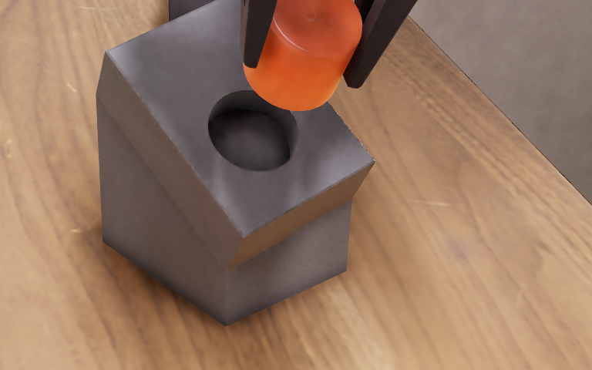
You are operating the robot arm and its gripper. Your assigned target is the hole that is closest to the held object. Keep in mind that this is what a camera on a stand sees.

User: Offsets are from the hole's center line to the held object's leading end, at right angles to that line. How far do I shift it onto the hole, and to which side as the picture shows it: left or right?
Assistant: 2.5 mm to the left

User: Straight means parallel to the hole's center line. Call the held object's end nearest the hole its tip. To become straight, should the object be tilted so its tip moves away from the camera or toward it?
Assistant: It should be tilted so its tip moves away from the camera.
